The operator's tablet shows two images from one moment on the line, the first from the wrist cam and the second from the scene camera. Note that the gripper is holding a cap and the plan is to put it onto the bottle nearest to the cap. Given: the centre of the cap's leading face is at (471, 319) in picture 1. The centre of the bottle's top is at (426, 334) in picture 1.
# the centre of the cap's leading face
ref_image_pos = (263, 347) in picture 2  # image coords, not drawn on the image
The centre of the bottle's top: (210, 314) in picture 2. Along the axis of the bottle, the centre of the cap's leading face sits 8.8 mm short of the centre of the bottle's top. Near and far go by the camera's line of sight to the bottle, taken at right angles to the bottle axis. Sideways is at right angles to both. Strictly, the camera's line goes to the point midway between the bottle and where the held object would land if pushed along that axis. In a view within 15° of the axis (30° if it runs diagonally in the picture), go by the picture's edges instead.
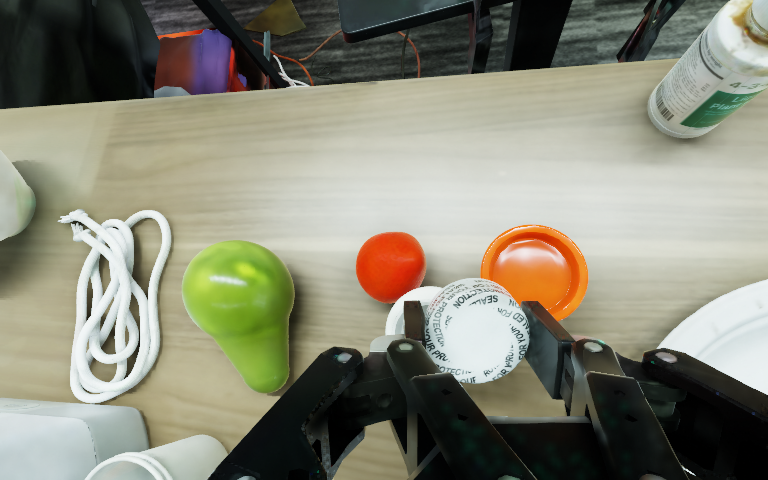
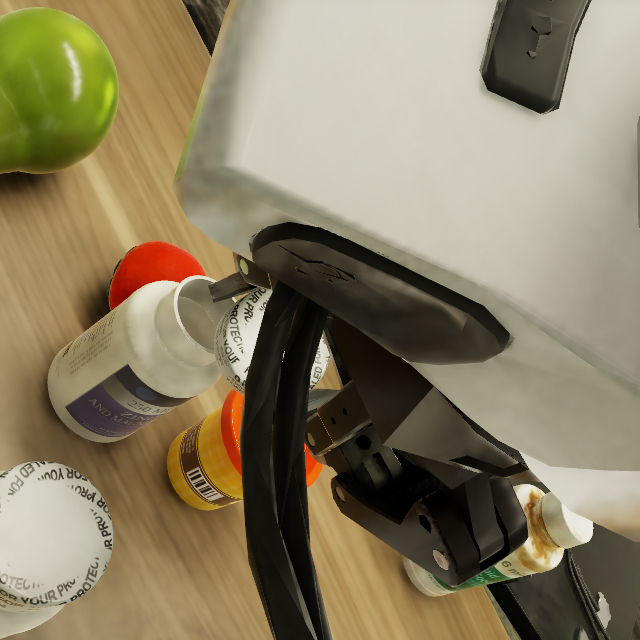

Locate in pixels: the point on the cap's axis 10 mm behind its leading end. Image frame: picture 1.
(475, 331)
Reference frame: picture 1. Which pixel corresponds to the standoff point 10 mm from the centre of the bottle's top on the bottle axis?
(423, 336)
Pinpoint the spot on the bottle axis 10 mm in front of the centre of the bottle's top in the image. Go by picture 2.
(227, 303)
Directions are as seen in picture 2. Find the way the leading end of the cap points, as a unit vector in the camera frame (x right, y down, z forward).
[-0.42, 0.10, 0.90]
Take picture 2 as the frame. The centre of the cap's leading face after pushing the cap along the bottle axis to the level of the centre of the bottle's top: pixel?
(248, 356)
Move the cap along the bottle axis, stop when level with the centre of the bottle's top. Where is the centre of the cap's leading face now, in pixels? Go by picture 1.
(471, 319)
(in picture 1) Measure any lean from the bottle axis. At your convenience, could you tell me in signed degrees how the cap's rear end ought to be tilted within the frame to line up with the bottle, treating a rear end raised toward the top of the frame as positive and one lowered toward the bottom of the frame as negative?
+26°
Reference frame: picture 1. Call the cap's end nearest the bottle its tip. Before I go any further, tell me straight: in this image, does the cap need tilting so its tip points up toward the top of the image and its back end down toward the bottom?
No
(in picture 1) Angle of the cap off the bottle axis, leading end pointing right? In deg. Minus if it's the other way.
-8
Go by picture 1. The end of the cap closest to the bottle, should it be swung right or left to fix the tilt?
It should be swung right.
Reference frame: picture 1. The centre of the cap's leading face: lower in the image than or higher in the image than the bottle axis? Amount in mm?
6.9 mm higher
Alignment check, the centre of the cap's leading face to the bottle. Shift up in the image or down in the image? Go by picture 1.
Down
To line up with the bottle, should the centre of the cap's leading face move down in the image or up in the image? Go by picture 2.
Up
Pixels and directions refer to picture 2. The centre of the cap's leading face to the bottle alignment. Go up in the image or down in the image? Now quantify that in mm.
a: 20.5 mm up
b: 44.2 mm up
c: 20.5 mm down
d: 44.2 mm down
a
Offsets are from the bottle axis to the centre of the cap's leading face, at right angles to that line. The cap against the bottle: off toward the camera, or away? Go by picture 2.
away
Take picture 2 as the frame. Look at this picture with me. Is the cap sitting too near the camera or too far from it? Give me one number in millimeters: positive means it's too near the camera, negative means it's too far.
-4.9 mm
